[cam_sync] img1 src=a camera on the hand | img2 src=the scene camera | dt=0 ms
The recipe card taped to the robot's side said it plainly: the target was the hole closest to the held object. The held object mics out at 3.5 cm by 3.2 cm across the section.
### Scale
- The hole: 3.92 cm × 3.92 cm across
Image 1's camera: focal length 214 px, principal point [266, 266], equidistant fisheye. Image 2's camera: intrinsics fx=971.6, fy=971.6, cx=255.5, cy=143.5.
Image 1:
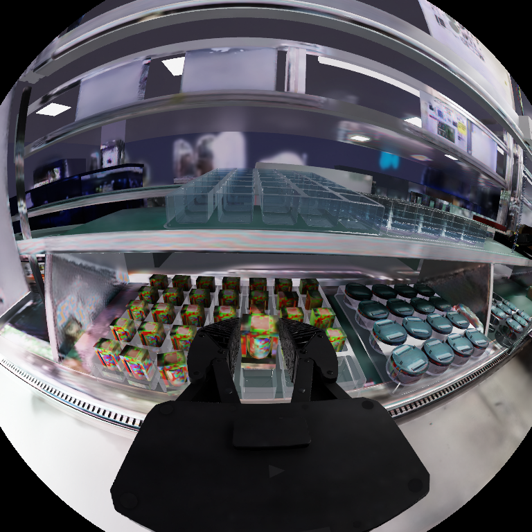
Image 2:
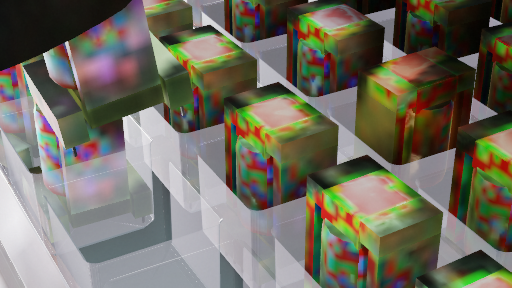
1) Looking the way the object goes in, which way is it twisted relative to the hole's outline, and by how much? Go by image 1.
Clockwise, 2°

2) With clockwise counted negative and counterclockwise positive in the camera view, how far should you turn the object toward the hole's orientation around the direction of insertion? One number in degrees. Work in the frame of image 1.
+2°

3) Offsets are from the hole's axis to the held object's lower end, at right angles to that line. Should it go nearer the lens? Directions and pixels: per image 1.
No

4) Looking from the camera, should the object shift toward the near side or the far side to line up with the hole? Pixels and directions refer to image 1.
Far side

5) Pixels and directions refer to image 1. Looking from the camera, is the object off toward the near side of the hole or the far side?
Near side

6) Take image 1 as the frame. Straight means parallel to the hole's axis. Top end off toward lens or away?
toward

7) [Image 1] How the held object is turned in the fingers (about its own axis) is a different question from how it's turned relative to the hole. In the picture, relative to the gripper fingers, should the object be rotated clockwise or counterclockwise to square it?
It should be rotated counterclockwise.

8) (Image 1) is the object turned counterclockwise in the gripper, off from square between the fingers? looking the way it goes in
no

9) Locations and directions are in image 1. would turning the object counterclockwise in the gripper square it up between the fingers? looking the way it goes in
yes
